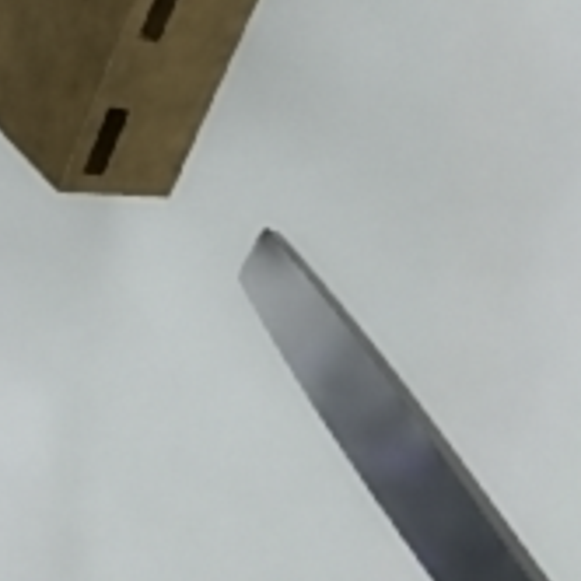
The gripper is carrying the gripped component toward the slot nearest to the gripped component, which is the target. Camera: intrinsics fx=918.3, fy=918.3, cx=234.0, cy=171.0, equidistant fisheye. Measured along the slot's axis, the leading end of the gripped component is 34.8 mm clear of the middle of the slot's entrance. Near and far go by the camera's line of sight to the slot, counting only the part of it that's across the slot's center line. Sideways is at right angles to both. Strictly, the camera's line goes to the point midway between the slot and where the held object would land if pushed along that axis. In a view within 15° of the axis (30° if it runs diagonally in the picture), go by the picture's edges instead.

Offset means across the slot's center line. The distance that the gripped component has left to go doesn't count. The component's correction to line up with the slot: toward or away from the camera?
Toward

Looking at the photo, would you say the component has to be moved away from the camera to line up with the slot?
No

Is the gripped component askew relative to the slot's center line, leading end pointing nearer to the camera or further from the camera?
Further

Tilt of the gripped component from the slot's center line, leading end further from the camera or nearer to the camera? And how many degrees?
Further, 20 deg
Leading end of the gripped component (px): [257, 254]
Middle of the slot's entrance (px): [105, 142]
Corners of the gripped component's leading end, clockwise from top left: [263, 225], [279, 230], [251, 282], [235, 278]
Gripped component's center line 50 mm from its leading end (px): [405, 459]
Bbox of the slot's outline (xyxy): [81, 107, 130, 175]
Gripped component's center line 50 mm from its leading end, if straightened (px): [488, 454]
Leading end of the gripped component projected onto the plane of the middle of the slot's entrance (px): [138, 149]
